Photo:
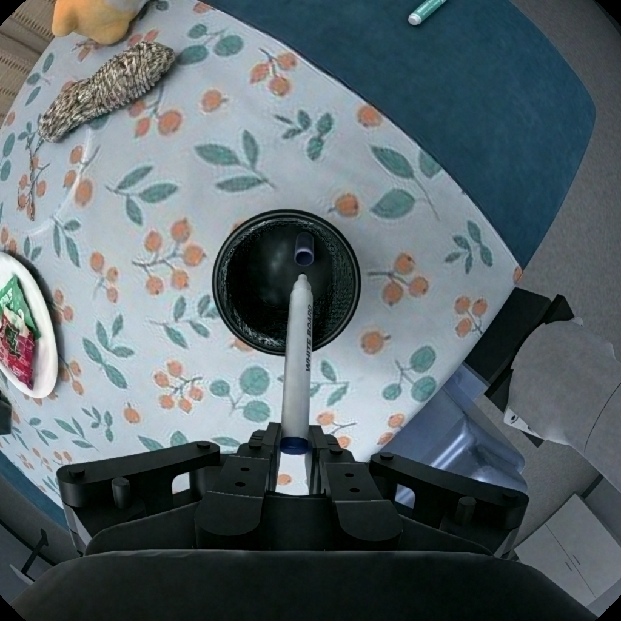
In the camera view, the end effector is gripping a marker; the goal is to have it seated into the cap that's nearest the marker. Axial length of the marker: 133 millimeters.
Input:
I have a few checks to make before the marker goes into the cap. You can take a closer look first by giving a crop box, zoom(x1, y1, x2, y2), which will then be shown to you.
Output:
zoom(240, 230, 340, 330)
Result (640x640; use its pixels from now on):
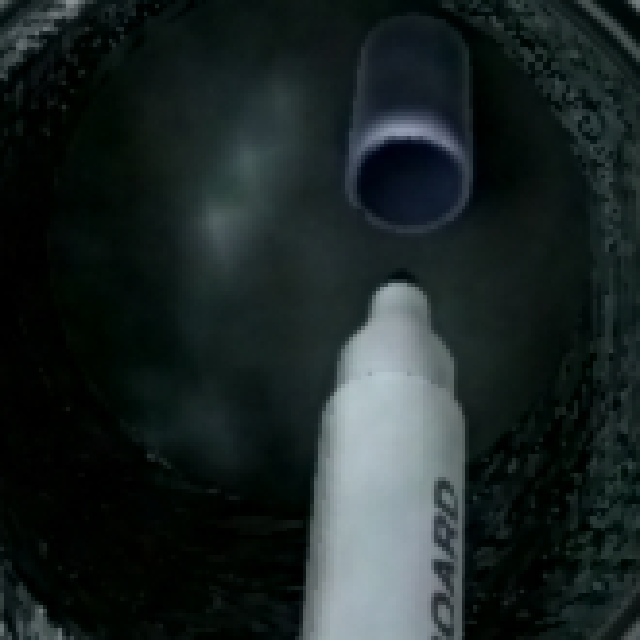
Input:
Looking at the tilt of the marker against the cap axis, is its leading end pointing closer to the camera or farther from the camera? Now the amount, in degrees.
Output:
0°
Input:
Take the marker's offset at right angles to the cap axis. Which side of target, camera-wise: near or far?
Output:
Near.
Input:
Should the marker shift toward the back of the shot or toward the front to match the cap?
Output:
Toward the back
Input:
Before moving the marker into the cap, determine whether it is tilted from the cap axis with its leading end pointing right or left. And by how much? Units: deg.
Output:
0°
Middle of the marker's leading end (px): (401, 272)
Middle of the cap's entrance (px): (408, 184)
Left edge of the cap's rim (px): (354, 181)
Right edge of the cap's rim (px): (462, 187)
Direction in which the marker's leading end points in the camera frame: [0.02, -0.72, 0.69]
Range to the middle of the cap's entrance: 23.7 cm
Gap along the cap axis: 0.0200 m
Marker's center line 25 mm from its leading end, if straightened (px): (394, 418)
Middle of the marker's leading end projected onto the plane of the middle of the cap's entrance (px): (406, 173)
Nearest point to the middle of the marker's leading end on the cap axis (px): (403, 284)
